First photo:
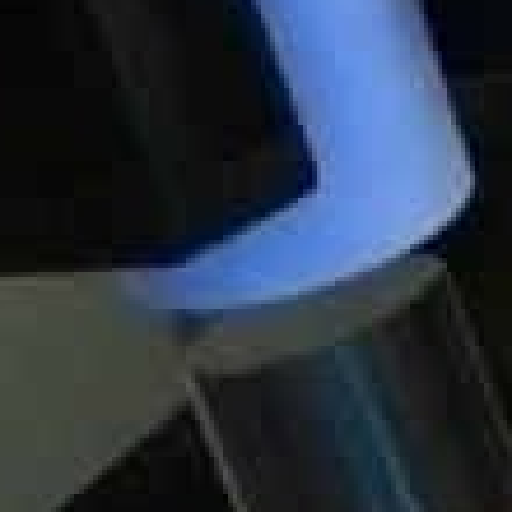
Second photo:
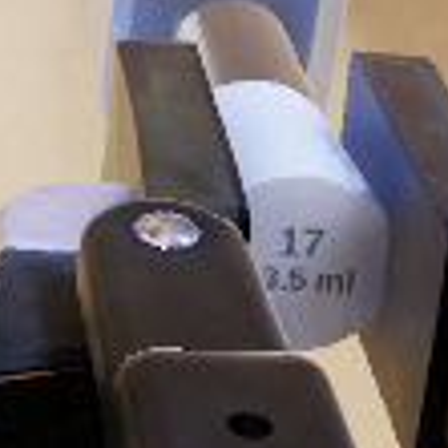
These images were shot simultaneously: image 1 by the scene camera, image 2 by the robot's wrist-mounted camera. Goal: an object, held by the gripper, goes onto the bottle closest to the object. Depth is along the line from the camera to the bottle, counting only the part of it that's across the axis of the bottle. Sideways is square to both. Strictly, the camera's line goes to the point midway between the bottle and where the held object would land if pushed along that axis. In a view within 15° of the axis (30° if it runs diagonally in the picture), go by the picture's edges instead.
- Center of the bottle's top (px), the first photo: (310, 311)
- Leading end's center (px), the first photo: (300, 232)
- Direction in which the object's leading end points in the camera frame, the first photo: [0.22, 0.93, 0.28]
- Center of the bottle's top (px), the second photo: (262, 140)
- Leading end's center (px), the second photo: (250, 163)
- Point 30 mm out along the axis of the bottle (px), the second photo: (315, 284)
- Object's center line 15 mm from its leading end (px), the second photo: (275, 214)
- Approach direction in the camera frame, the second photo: [0.03, -0.34, 0.94]
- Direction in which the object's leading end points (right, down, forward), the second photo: [0.03, -0.23, 0.97]
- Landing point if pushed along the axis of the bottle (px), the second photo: (245, 148)
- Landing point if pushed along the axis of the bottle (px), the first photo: (325, 296)
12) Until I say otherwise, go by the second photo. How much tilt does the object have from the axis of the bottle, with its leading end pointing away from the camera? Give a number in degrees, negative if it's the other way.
6
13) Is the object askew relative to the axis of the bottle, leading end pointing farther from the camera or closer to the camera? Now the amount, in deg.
6° farther
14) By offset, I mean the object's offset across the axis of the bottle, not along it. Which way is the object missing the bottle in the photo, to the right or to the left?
It's missing it to the left.
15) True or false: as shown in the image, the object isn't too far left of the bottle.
False
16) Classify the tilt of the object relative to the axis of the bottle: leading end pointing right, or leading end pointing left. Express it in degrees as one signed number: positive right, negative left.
-3
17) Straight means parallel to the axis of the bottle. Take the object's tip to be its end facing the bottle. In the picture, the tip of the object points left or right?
left
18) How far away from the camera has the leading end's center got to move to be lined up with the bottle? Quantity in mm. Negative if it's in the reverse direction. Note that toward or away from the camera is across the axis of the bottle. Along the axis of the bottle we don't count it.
-0.2
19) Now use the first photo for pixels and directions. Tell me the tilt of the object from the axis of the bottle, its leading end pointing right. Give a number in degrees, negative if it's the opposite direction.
-4
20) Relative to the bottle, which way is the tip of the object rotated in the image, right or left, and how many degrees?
Left, 4 degrees
